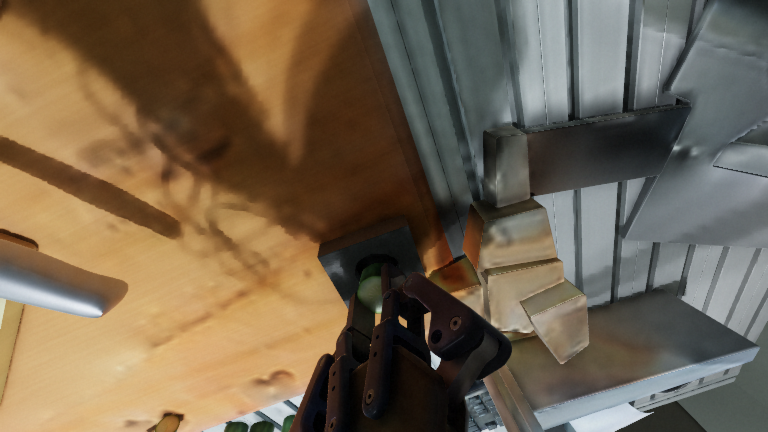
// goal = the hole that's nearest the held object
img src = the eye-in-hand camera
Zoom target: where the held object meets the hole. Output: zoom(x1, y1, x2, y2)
zoom(340, 220, 440, 320)
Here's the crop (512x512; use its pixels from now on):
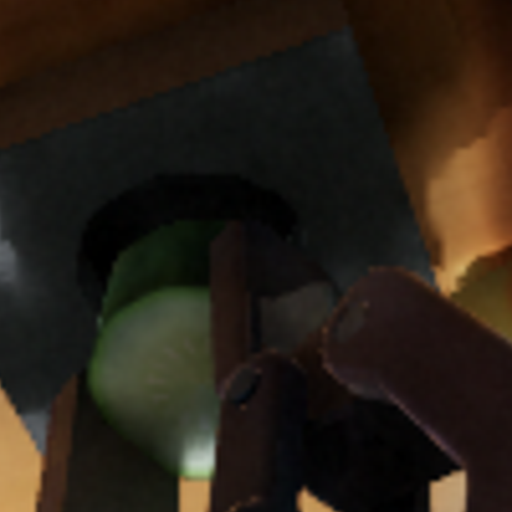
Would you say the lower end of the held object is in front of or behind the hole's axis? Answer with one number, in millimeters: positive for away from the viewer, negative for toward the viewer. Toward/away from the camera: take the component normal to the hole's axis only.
5
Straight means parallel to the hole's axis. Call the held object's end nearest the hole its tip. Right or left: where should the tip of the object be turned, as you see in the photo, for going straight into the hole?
left
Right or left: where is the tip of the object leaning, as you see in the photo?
right
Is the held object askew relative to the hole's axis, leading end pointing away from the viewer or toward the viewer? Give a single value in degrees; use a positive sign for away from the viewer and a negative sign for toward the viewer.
11
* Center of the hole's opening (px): (191, 265)
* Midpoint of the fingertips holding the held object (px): (195, 334)
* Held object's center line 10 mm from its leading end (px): (204, 346)
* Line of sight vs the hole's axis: 40°
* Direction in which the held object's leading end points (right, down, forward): [0.05, -0.30, 0.95]
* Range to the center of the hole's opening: 22.1 cm
